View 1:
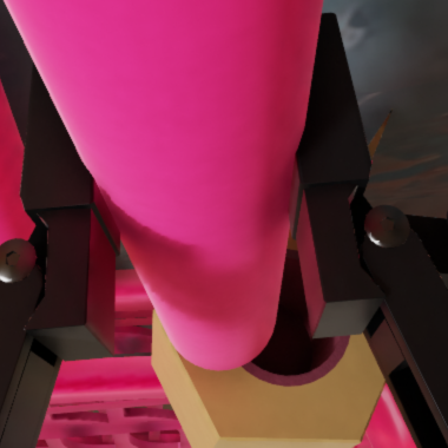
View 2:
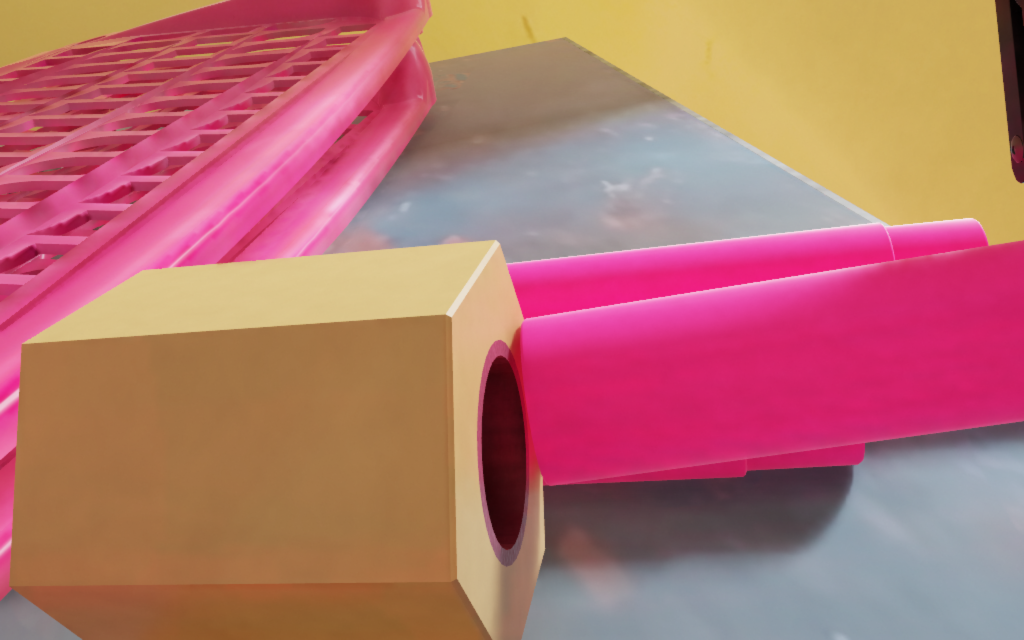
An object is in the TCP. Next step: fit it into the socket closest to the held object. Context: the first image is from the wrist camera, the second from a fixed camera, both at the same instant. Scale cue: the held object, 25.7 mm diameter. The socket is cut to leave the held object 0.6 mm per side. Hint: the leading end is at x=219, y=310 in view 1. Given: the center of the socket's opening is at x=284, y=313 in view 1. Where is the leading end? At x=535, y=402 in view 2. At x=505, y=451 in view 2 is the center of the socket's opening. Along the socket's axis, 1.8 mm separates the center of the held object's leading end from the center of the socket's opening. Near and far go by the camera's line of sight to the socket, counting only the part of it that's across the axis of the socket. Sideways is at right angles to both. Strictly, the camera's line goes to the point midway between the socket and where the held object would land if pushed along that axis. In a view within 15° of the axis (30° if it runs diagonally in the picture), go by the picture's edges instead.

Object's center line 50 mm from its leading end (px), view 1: x=209, y=241
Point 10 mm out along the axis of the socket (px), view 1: x=292, y=301
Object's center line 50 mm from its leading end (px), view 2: x=869, y=352
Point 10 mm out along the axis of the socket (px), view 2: x=576, y=448
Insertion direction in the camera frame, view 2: [-0.97, 0.07, 0.22]
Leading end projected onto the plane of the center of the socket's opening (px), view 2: x=524, y=402
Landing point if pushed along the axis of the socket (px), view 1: x=219, y=312

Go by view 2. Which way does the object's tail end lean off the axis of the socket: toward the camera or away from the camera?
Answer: Away

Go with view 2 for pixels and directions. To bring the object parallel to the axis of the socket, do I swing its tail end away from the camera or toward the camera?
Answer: Toward

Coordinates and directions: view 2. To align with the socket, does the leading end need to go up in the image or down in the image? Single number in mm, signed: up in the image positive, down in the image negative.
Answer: -7

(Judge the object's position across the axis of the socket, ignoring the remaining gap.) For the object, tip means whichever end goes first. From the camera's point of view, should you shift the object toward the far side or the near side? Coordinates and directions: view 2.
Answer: The near side

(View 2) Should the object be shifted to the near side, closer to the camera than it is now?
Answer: Yes

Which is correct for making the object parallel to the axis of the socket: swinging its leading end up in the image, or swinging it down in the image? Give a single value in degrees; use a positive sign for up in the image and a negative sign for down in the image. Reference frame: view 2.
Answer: +5.6

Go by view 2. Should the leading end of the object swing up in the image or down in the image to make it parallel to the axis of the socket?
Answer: Up
